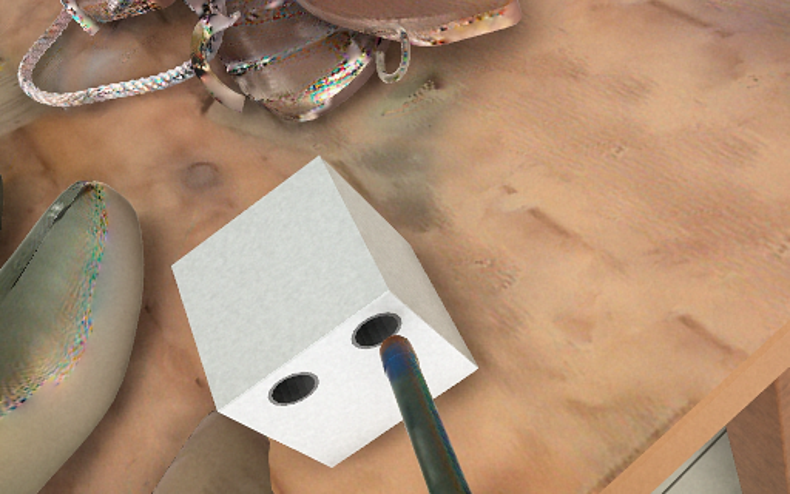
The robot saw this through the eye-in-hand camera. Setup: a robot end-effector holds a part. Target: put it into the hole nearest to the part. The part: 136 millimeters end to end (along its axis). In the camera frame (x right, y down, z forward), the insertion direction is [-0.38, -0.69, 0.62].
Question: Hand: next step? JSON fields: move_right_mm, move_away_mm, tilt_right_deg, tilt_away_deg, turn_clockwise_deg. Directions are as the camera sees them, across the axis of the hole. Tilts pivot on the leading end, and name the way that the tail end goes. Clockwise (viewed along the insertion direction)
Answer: {"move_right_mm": -2.3, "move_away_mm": 2.3, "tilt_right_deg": 3, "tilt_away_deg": 18, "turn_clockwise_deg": 0}

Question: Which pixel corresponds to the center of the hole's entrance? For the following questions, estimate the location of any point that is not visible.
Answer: [376, 331]

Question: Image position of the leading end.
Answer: [393, 345]

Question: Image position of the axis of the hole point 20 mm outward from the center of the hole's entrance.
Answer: [406, 392]

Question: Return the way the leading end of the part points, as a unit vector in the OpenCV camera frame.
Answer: [-0.23, -0.50, 0.83]

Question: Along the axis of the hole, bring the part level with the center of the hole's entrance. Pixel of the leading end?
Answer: [382, 322]
